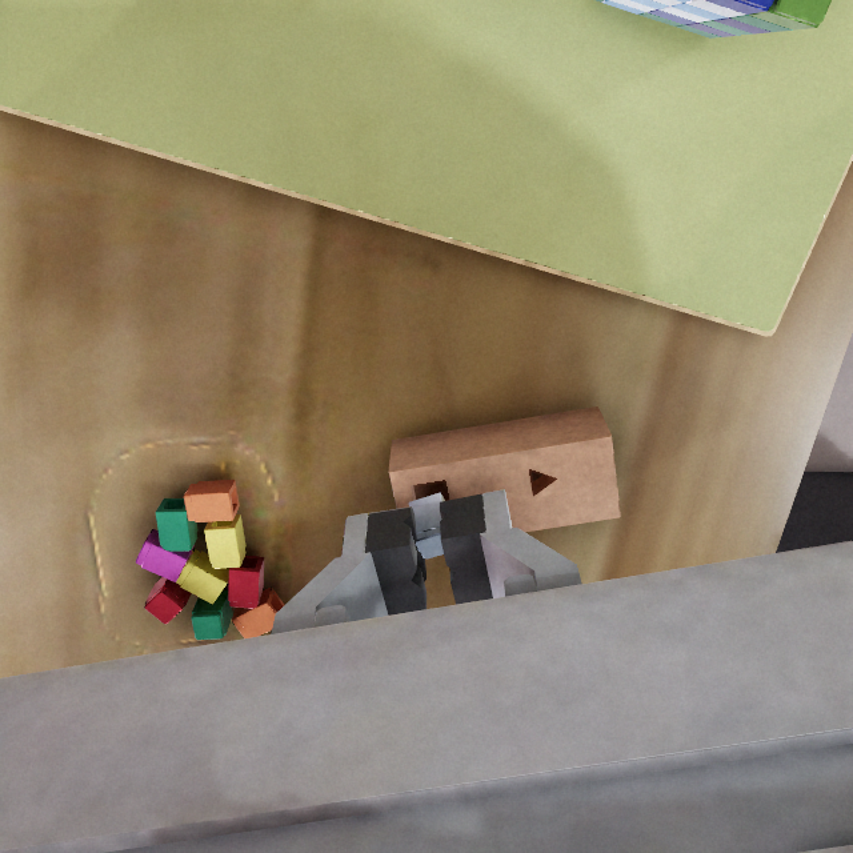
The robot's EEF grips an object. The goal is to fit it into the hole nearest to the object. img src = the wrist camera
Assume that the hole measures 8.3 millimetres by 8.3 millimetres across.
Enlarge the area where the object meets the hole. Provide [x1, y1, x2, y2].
[370, 450, 510, 590]
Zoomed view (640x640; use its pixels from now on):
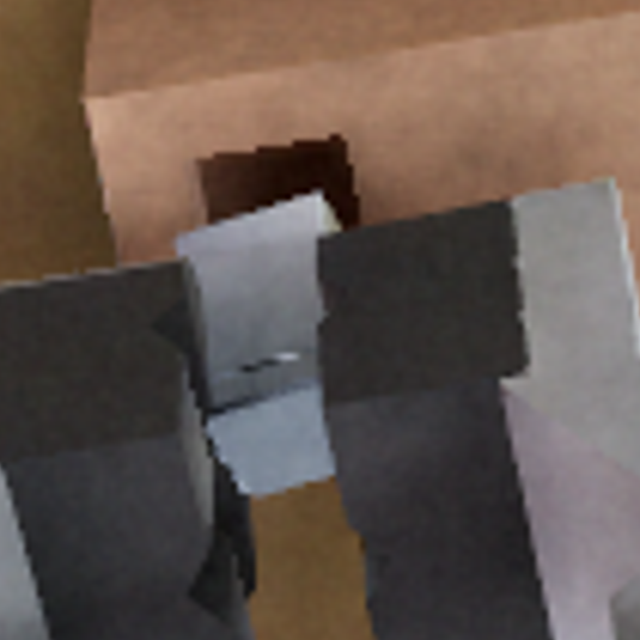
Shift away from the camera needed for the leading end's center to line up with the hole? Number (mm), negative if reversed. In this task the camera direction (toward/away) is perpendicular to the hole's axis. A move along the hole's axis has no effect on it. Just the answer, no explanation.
0.0
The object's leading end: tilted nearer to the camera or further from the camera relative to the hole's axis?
nearer
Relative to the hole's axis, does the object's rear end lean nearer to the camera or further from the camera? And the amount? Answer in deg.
further, 23°
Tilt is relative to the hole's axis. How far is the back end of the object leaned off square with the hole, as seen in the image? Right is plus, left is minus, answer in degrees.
4°
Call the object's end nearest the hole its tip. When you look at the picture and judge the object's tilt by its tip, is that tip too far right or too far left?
The tip is too far left.
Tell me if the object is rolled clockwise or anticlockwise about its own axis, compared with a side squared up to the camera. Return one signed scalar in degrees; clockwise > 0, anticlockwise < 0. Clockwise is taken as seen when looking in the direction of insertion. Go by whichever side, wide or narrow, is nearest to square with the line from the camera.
-18
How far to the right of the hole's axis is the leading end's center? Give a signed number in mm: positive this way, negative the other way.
-0.1
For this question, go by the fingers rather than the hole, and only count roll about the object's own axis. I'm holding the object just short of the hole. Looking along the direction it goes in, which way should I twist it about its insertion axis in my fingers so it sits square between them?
Clockwise
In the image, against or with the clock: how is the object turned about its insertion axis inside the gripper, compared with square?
against the clock
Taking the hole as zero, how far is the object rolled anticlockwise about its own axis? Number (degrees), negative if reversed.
12
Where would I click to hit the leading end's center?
(274, 257)
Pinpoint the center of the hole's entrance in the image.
(277, 221)
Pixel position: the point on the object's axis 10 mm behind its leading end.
(289, 417)
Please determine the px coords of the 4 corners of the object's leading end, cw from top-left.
(173, 234), (319, 189), (374, 280), (232, 323)
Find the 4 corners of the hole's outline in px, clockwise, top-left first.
(181, 160), (344, 134), (372, 281), (211, 306)
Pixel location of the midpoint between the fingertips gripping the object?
(283, 341)
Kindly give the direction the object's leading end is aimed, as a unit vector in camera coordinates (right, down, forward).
[-0.07, -0.71, 0.71]
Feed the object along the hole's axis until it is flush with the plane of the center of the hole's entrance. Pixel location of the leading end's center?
(275, 221)
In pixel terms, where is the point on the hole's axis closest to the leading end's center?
(277, 257)
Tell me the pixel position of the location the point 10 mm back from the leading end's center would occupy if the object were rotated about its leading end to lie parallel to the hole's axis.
(274, 353)
